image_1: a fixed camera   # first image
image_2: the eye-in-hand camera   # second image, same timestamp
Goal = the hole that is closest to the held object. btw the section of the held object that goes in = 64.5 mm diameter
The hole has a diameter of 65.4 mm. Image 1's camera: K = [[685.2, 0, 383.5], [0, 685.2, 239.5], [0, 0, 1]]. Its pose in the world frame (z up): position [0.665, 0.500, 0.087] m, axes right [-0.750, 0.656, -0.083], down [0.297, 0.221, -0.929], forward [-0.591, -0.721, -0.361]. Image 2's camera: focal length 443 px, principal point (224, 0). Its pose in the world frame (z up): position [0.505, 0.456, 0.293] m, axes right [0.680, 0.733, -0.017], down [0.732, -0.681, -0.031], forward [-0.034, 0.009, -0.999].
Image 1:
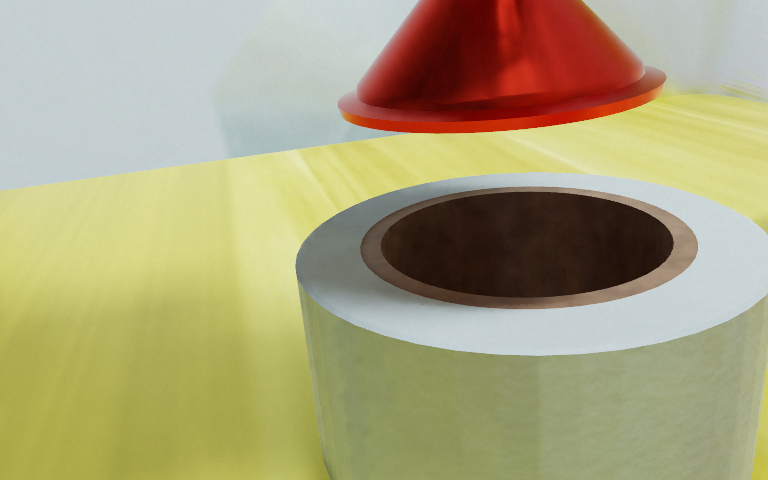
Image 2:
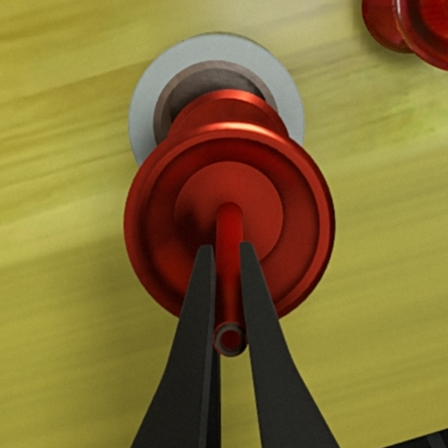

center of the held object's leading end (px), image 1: (495, 94)
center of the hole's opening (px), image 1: (521, 234)
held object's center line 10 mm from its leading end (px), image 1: (493, 44)
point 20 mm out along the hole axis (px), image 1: (520, 150)
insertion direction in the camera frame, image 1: [0.08, 0.93, 0.36]
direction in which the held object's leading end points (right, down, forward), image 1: [0.11, 0.92, 0.37]
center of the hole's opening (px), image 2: (216, 123)
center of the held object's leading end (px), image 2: (228, 152)
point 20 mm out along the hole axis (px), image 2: (214, 132)
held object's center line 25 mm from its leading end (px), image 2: (228, 170)
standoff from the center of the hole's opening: 34 mm
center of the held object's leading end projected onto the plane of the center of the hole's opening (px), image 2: (228, 134)
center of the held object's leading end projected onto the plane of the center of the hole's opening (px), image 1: (499, 248)
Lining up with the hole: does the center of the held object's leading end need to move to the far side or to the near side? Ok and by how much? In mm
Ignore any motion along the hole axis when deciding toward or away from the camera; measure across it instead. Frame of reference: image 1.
8 mm to the far side
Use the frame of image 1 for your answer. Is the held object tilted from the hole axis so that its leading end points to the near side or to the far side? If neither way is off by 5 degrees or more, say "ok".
ok
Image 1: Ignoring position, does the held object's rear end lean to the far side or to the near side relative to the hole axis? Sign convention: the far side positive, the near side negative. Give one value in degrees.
-1
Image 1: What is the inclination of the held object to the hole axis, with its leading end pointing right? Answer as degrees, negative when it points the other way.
+1
